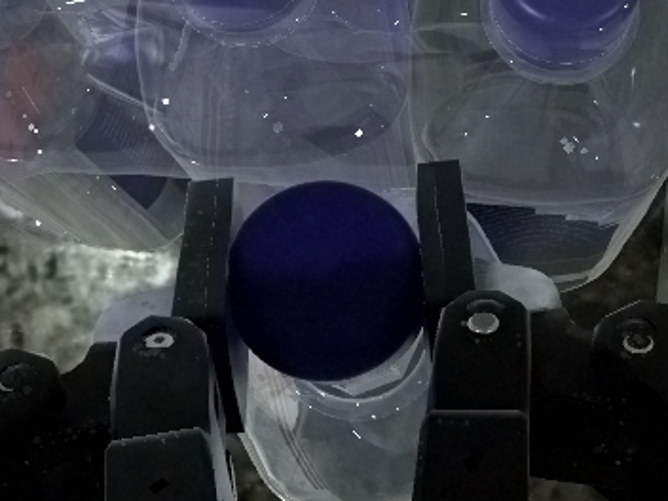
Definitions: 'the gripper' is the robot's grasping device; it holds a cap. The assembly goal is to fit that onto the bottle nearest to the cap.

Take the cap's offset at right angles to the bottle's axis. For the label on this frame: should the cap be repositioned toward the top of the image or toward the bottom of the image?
Bottom
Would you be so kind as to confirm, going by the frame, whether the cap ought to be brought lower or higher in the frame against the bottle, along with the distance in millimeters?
Lower, 2.2 mm
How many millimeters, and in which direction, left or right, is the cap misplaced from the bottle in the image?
0.9 mm, left
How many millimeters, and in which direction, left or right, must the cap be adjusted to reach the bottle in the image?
0.9 mm, right
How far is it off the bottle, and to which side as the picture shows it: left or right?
0.9 mm to the left
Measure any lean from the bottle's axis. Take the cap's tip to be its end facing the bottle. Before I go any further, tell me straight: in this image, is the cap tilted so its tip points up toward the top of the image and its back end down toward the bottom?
Yes
